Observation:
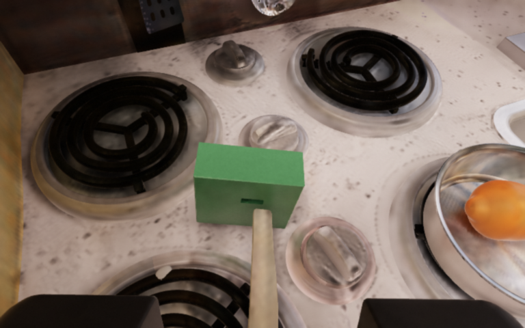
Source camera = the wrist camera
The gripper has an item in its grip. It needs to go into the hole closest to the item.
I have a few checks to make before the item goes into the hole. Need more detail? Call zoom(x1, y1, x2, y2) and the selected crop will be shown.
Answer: zoom(200, 170, 310, 280)
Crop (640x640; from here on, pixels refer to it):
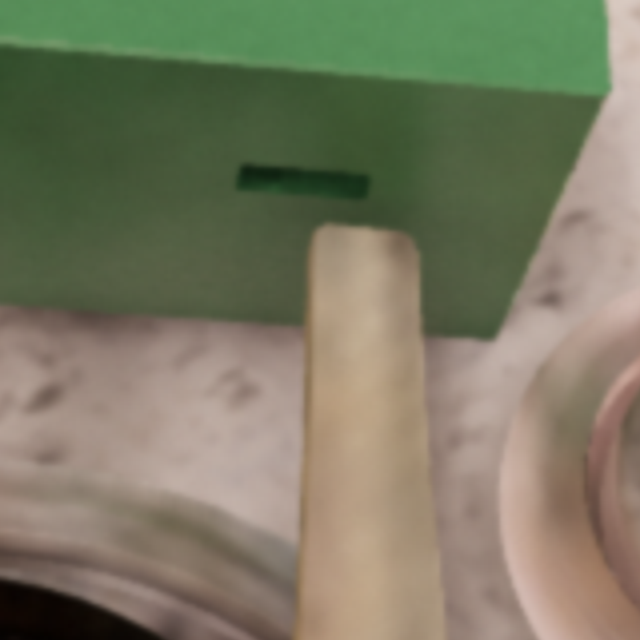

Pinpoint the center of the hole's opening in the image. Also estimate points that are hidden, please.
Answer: [303, 182]

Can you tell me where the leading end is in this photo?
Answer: [362, 237]

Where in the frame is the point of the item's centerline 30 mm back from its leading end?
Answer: [358, 519]

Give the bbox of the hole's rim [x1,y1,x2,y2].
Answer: [235, 164, 372, 200]

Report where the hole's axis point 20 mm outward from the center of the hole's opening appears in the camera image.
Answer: [295, 377]

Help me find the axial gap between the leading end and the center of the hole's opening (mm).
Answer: 2.2 mm

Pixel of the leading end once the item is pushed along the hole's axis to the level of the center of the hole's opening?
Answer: [363, 217]

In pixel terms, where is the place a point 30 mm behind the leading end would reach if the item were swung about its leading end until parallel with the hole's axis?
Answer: [355, 538]

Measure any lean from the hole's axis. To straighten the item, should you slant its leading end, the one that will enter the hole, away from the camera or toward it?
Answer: toward

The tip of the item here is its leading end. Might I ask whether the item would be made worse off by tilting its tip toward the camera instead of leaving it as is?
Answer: No

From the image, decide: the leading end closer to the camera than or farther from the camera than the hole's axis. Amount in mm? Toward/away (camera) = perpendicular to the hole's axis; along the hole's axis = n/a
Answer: Farther, 6.7 mm
